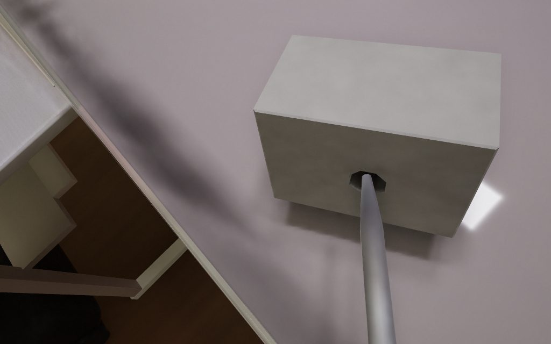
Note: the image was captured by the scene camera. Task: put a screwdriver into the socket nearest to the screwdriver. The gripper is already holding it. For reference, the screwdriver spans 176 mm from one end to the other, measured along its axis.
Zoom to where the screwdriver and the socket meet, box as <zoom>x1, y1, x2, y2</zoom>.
<zoom>260, 90, 440, 270</zoom>
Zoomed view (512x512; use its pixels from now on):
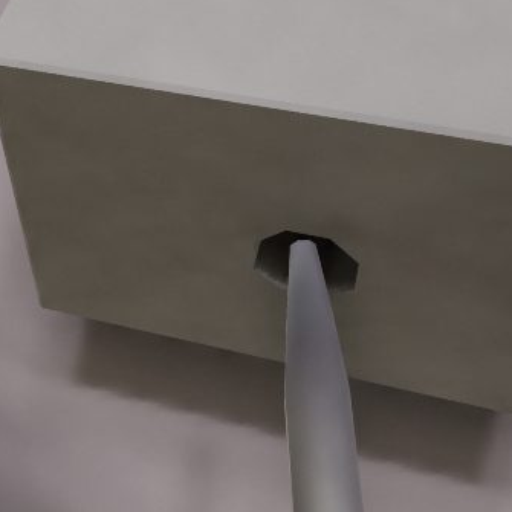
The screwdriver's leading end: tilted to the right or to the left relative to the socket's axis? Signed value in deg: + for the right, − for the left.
-16
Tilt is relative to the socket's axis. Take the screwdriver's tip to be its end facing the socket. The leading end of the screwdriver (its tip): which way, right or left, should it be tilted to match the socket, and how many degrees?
Right, 16°
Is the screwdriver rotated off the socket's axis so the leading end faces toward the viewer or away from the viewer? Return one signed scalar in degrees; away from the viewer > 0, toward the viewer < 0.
0
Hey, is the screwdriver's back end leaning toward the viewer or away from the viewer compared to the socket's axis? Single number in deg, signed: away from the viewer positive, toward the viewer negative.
0
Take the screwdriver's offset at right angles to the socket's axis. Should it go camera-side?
No.
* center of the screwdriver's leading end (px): [302, 244]
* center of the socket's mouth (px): [304, 266]
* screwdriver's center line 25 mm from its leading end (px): [323, 465]
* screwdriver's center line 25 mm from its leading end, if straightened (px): [248, 453]
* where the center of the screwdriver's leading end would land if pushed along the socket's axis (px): [309, 215]
